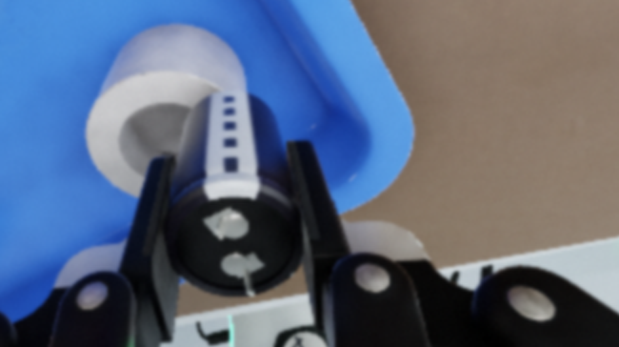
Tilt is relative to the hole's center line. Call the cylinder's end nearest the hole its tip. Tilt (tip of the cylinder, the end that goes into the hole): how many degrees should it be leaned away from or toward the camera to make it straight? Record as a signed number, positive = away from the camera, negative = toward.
-9°
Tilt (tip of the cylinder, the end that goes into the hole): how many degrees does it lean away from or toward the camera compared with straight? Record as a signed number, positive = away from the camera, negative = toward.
9°
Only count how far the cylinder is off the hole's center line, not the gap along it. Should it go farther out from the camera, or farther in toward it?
Farther out from the camera, 13.0 mm.
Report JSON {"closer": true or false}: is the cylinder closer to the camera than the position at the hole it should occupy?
{"closer": true}
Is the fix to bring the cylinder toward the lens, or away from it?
Away from the lens, 13.0 mm.
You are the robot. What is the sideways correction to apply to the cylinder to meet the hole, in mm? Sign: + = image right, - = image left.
-20.5 mm
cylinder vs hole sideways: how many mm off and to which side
20.5 mm, right
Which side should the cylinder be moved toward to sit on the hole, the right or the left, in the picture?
left
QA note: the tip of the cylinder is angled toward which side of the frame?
Right
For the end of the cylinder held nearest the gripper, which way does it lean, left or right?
left
